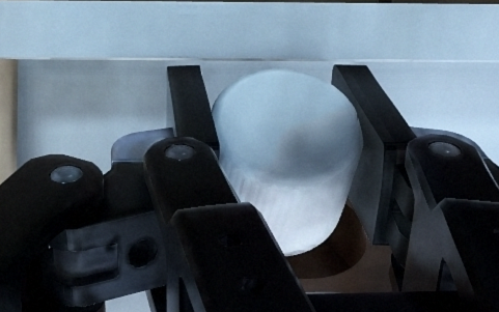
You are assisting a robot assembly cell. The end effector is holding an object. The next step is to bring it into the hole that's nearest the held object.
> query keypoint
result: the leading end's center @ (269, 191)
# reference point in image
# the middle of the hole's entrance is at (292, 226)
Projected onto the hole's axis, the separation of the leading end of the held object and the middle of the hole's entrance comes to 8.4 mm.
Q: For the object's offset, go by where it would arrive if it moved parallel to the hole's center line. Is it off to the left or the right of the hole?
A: left
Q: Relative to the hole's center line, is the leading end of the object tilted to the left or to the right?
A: left
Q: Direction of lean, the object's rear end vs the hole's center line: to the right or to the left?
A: right
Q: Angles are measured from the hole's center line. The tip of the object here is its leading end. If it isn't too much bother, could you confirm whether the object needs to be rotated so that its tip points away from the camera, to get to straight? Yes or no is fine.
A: No
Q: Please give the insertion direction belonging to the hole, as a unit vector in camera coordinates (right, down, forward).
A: [-0.01, 0.91, 0.41]
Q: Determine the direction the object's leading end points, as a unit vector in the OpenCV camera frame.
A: [0.00, 0.73, 0.68]
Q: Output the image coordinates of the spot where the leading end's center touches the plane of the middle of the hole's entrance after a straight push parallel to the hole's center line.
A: (266, 223)
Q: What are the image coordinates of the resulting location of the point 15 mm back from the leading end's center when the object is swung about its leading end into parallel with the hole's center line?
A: (274, 131)
